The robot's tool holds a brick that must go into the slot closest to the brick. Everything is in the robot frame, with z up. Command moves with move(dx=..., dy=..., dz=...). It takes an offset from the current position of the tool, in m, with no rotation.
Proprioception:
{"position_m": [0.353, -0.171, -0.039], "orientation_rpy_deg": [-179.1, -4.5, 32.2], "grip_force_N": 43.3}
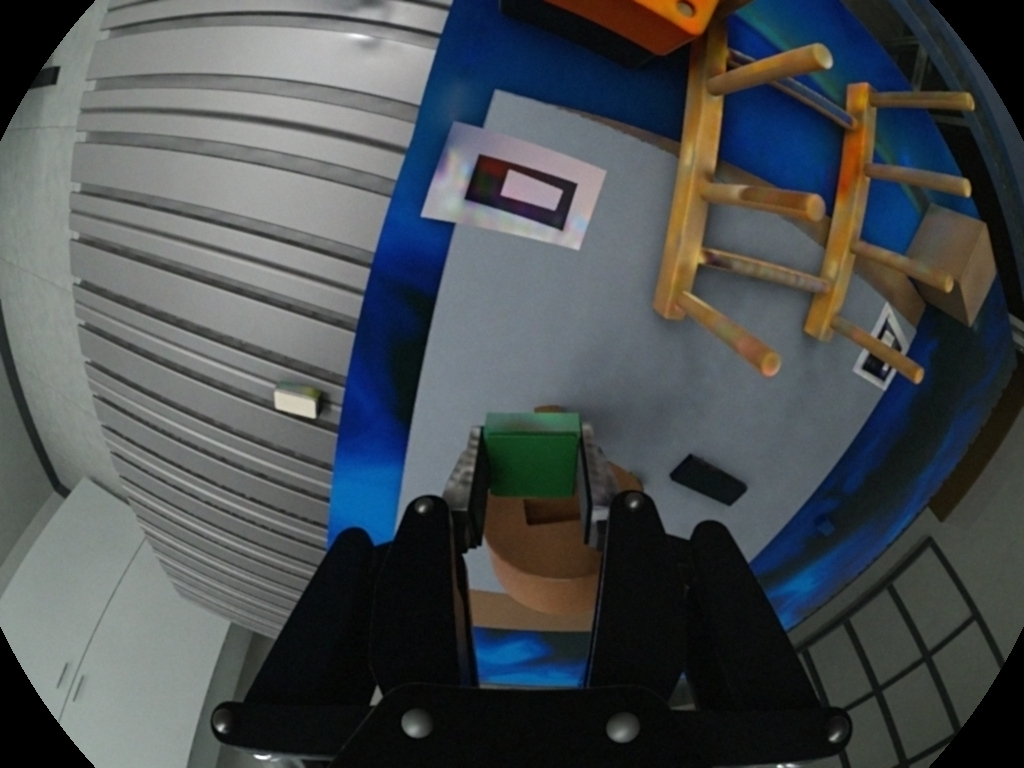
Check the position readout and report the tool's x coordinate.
0.353
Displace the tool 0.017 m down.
move(dx=0.000, dy=0.000, dz=-0.017)
